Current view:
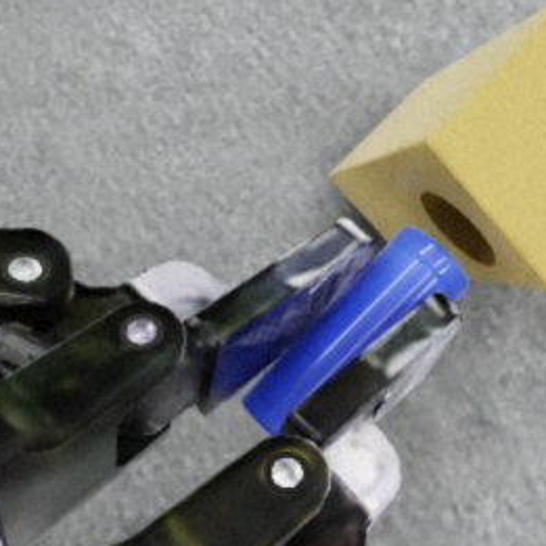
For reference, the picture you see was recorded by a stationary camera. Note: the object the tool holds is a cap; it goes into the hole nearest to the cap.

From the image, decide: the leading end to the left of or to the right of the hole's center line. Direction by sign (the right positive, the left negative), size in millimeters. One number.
+0.8
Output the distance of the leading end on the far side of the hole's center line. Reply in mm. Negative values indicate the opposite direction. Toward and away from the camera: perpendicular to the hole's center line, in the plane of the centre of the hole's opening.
+1.8
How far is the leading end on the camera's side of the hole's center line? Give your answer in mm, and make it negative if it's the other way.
-1.8
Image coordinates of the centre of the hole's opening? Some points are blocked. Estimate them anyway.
[457, 229]
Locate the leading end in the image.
[437, 256]
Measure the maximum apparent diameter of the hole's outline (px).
102
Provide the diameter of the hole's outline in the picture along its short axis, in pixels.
28
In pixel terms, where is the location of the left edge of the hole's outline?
[421, 193]
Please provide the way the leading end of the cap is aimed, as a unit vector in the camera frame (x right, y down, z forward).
[0.68, -0.72, 0.13]
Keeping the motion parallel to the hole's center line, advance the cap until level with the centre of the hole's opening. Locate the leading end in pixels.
[458, 234]
